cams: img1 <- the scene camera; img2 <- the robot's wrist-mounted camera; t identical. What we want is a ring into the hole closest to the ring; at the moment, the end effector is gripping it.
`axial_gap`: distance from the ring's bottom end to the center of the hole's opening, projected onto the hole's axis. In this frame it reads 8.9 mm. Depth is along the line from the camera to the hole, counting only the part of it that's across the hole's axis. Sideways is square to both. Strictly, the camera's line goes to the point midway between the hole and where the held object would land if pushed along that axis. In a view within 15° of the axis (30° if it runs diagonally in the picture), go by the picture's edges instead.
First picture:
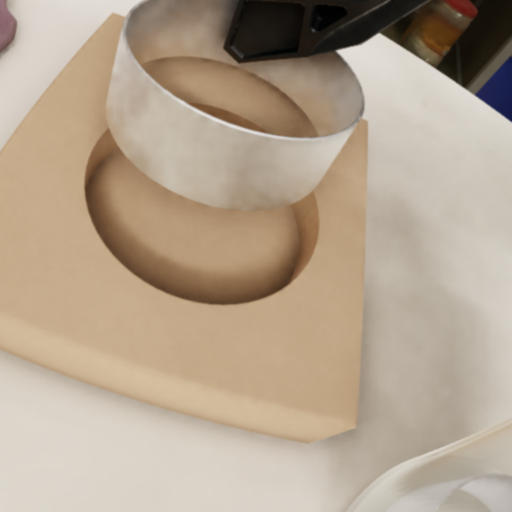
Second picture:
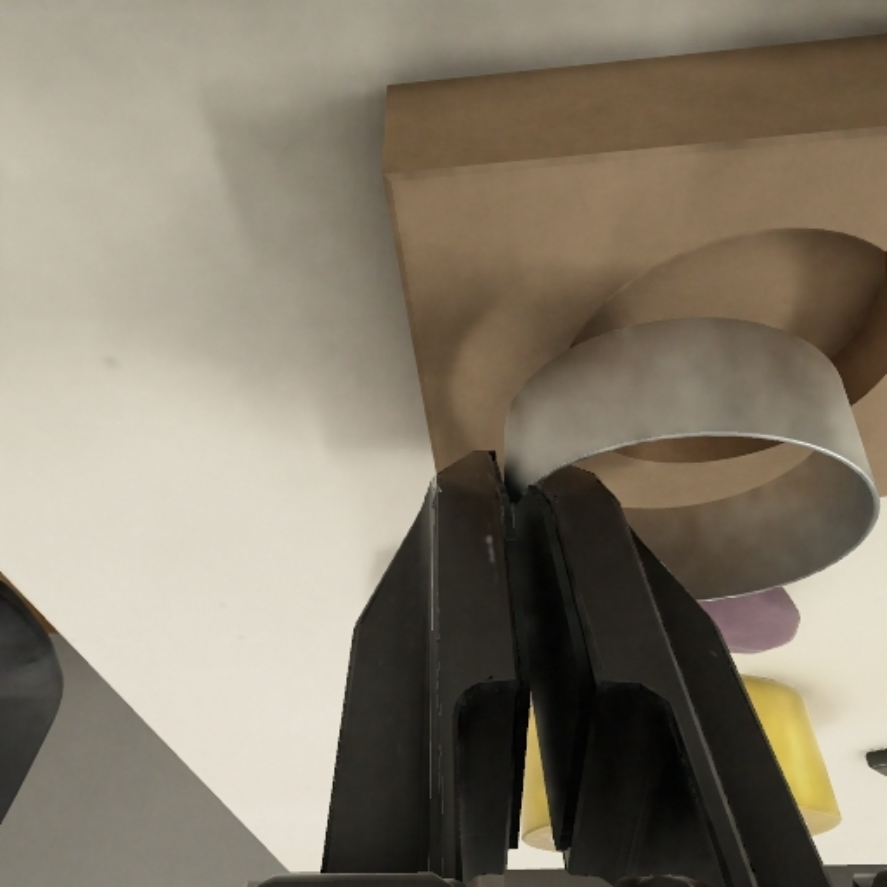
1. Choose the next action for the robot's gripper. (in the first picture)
Tilt the ring's tail end 2° to the right and 5° nearer to the camera, pivoting on its leading end. Shift the ring 0.36 cm to the right and 1.05 cm nearer to the camera. Then push it straight in.
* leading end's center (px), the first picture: [221, 120]
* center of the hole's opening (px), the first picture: [208, 189]
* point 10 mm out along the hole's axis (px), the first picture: [223, 158]
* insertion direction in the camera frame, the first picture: [-0.44, 0.54, 0.71]
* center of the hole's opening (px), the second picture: [728, 367]
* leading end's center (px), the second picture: [665, 430]
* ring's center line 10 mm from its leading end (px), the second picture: [673, 488]
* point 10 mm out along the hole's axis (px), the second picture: [746, 419]
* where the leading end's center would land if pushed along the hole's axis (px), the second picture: [653, 385]
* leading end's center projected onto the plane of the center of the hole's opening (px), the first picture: [208, 148]

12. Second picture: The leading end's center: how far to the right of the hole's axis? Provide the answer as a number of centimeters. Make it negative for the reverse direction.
-1.10

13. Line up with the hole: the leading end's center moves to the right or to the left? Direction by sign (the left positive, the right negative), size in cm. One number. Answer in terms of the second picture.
-1.10
